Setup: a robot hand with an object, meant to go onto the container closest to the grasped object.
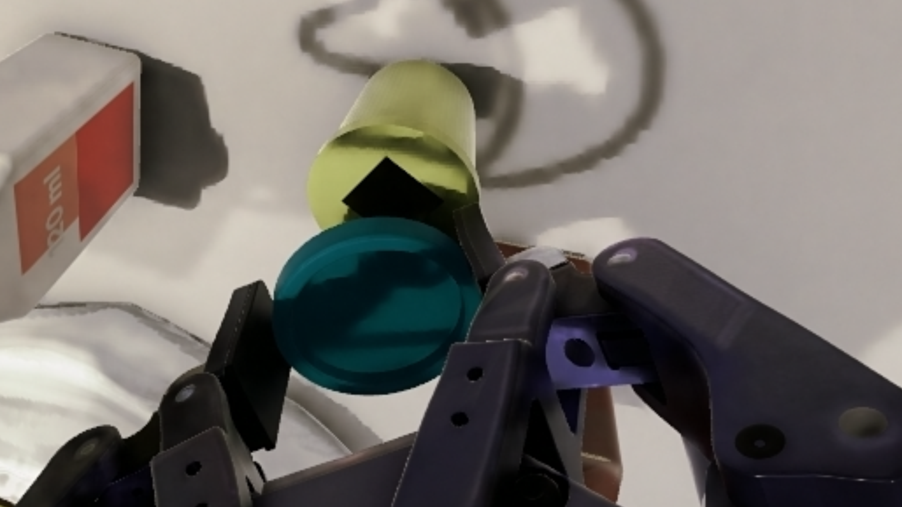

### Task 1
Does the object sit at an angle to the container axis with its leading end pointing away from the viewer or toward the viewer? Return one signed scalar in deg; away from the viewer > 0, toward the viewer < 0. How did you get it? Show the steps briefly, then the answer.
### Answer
Leading end at (376, 300)
10 mm back along its center line: (380, 330)
If it were straight, that would be at (368, 330)
The difference has a component of 2.0 px toward the viewer
At about 3.09 px/mm, that's 2.0 / 3.09 = 0.6 mm
Its tail end leans asin(0.6 / 10) = 3° that way, so its leading end points away from the viewer
Final answer: 3
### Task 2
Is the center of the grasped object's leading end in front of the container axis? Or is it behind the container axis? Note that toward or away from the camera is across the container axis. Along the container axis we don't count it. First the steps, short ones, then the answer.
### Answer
Leading end at (376, 300), container at (391, 201)
Gap along the axis ≈ 19.9 mm
Pushed straight on, it lands at (389, 249)
Its miss has a component of 47.2 px away from the viewer
Scale that way ≈ 2.98 px/mm
Offset = 47.2 / 2.98 = 15.8 mm
Final answer: Behind
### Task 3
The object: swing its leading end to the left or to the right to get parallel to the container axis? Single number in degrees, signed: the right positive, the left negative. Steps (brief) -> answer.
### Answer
Leading end at (376, 300)
10 mm back along its center line: (380, 330)
If it were straight, that would be at (368, 330)
The difference has a component of 11.0 px to the right
At about 4.27 px/mm, that's 11.0 / 4.27 = 2.6 mm
Its tail end leans asin(2.6 / 10) = 15° that way, so its leading end points to the left
Final answer: 15
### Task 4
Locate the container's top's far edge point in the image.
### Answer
(374, 266)
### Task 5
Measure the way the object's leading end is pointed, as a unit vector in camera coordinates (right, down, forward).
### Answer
[-0.10, -0.45, 0.89]
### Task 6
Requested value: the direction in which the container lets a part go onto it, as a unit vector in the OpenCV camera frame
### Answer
[0.17, -0.45, 0.88]
